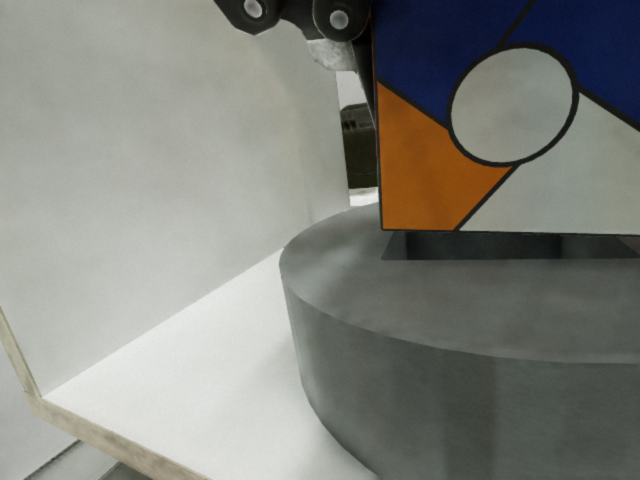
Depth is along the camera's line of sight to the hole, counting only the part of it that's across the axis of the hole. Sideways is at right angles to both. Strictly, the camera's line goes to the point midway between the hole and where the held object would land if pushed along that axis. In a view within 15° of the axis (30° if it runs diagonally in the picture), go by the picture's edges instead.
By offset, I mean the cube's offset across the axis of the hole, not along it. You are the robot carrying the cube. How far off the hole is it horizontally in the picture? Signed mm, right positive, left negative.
+1 mm

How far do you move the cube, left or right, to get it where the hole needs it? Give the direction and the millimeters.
1 mm left

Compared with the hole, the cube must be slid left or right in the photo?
Left

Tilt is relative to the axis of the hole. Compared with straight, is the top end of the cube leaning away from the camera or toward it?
Toward

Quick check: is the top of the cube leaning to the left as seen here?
No.

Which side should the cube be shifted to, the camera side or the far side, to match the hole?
The far side, 3 mm.

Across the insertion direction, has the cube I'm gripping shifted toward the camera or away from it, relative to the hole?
It has shifted toward the camera.
